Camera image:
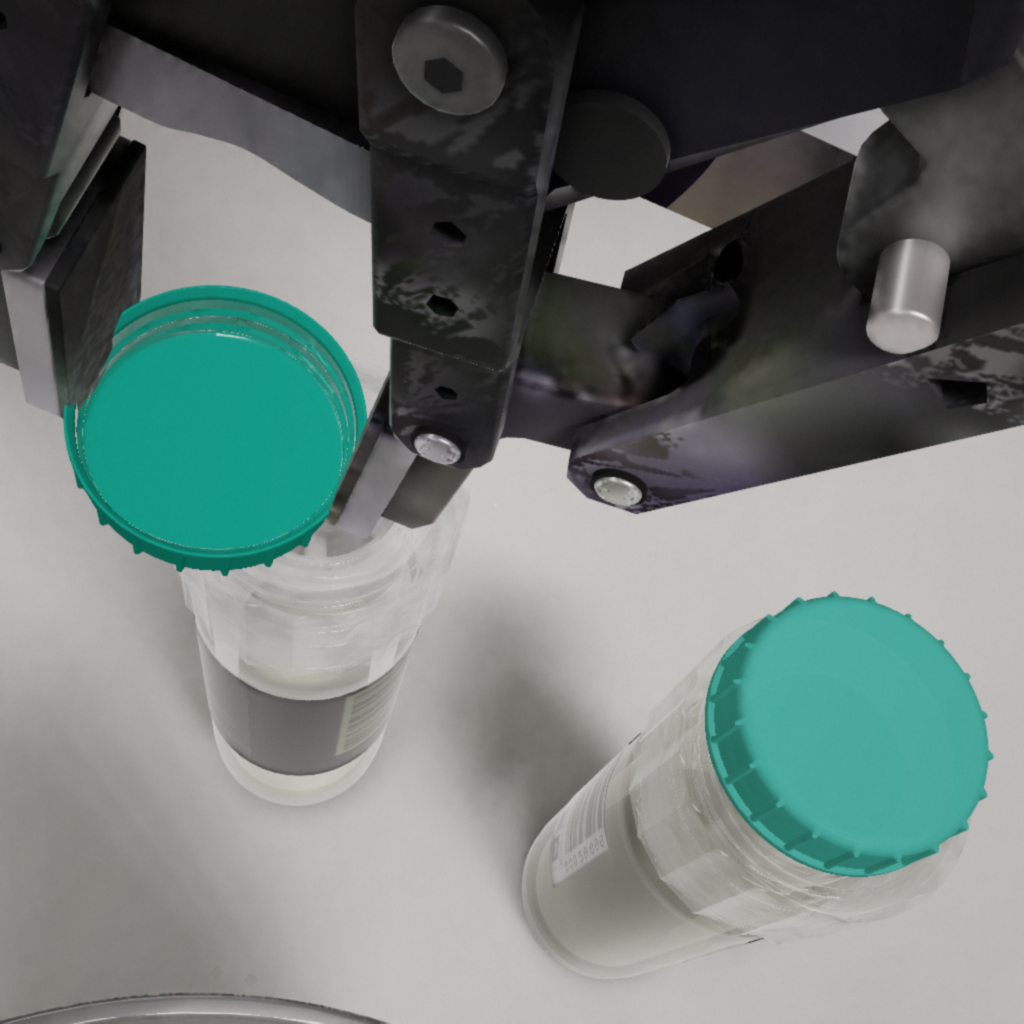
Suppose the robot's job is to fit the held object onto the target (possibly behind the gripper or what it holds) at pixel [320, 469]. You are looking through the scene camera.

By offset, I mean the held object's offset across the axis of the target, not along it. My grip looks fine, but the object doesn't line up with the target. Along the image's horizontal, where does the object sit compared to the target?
To the left of it.

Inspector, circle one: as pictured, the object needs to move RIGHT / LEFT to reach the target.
Right

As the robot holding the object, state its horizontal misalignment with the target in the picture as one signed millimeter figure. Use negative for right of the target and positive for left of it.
+15 mm

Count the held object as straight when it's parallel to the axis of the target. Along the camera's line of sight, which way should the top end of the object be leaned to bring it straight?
Away from the camera

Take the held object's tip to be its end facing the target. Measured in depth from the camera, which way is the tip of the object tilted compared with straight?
Away from the camera

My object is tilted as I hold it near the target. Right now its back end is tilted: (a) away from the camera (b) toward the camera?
b

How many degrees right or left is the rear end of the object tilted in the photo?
6° right.

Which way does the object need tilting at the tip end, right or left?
Right

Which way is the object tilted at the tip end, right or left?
Left
